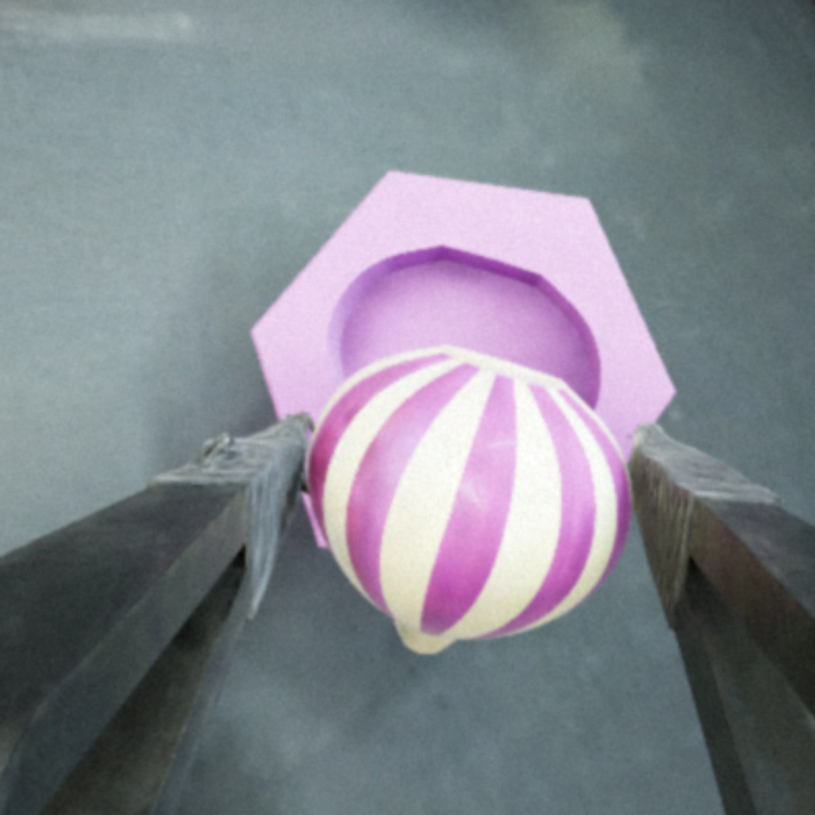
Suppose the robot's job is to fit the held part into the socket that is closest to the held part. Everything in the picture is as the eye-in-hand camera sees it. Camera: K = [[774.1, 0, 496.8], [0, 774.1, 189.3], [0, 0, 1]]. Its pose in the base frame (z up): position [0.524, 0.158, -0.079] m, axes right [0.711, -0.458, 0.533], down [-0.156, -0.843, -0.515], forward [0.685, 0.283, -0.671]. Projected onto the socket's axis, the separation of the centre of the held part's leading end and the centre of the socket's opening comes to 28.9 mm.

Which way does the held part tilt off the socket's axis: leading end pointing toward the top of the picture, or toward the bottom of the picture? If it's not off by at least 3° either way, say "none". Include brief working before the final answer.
Leading end at [467, 479]
30 mm back along its center line: [473, 541]
If it were straight, that would be at [465, 497]
The difference has a component of 44.5 px toward the bottom of the picture
At about 7.71 px/mm, that's 44.5 / 7.71 = 5.8 mm
Its rear end leans asin(5.8 / 30) = 11° that way, so its leading end points toward the top of the picture
Answer: up
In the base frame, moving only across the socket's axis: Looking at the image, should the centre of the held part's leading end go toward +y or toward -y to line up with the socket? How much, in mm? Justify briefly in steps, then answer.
Move to the right ≈ -1.8 mm, along [0.73, -0.46, 0.51]
Move toward the bottom of the picture ≈ -22.4 mm, along [-0.34, -0.89, -0.31]
y: -1.8 × -0.46 + -22.4 × -0.89 = 20.8 mm
Answer: 20.8 mm +y
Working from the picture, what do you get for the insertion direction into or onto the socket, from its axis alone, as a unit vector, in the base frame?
[0.60, 0.05, -0.80]
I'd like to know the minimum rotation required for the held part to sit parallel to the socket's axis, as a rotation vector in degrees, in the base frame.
[-9, 3, -6]
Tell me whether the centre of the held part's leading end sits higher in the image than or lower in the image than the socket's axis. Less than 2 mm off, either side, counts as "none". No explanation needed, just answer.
lower
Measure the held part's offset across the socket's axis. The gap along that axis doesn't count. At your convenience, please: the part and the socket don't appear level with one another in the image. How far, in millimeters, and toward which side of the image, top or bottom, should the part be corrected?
Toward the top, 22.4 mm
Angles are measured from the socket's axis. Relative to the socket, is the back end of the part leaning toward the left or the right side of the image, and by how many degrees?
Toward the right side, 2 degrees
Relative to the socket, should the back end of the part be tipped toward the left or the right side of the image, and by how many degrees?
Toward the left side, 2 degrees
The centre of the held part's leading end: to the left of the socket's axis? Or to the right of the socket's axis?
right
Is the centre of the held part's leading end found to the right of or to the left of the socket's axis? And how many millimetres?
1.8 mm right
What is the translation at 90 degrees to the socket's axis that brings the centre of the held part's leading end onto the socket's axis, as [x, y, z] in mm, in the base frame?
[6.3, 20.7, 6.0]
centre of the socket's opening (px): [462, 361]
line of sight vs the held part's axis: 16°
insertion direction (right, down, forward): [-0.03, 0.28, 0.96]
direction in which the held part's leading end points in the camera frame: [-0.06, 0.09, 0.99]
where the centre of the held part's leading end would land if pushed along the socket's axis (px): [469, 468]
